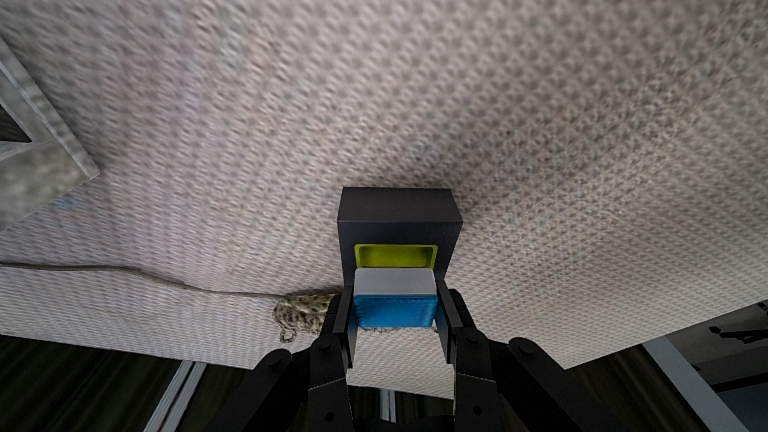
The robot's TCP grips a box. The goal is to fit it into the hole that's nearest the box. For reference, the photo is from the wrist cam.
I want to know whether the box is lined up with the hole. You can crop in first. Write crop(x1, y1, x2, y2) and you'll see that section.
crop(340, 180, 500, 340)
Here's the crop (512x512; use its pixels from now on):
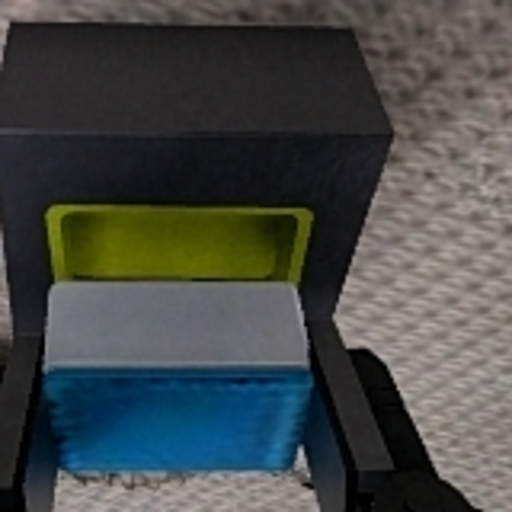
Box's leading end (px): [172, 330]
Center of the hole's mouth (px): [177, 270]
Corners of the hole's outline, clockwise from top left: [60, 212], [306, 214], [278, 320], [64, 320]
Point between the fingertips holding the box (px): [176, 385]
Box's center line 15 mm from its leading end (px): [176, 403]
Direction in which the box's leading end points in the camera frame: [-0.02, -0.65, 0.76]
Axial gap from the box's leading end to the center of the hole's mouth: 16.4 mm
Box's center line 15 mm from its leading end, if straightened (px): [177, 403]
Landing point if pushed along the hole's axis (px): [167, 262]
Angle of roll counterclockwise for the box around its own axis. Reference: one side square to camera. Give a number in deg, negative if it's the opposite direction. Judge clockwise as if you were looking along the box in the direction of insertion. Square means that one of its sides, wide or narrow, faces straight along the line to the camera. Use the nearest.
-5
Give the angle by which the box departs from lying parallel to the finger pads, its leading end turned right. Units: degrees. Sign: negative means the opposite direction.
0
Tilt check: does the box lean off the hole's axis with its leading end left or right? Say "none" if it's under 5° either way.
none
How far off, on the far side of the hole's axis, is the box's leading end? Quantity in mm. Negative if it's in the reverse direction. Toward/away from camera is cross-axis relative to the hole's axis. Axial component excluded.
-2.9
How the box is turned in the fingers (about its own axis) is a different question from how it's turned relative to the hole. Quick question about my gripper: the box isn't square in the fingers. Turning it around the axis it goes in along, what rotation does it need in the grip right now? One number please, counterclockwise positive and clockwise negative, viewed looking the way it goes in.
5°
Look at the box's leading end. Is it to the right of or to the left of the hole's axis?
Left
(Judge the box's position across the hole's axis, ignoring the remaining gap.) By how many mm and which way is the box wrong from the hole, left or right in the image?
1.9 mm left
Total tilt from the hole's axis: 0°
